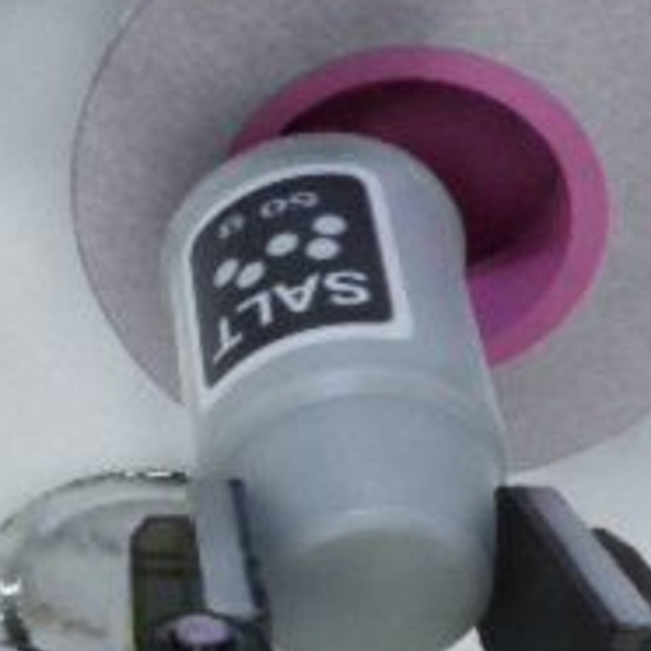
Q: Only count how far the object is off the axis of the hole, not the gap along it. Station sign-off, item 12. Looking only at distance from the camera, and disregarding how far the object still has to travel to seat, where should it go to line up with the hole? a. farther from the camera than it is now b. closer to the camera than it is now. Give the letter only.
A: b

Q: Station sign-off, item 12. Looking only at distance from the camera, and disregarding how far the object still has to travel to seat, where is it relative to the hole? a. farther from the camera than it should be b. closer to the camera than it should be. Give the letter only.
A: a

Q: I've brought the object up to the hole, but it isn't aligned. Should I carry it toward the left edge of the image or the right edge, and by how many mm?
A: The right edge, 13.4 mm

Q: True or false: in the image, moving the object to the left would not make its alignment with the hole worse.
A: False

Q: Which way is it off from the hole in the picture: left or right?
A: Left

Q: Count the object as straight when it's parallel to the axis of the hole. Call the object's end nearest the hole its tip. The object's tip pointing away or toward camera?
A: toward

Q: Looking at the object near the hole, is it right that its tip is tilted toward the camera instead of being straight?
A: Yes

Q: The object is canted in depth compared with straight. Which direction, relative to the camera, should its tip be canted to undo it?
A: Away from the camera

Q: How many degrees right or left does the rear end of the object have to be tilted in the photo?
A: 11° left.

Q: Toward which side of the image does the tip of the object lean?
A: Left

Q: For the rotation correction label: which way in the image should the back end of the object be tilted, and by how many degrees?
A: Left, 11°
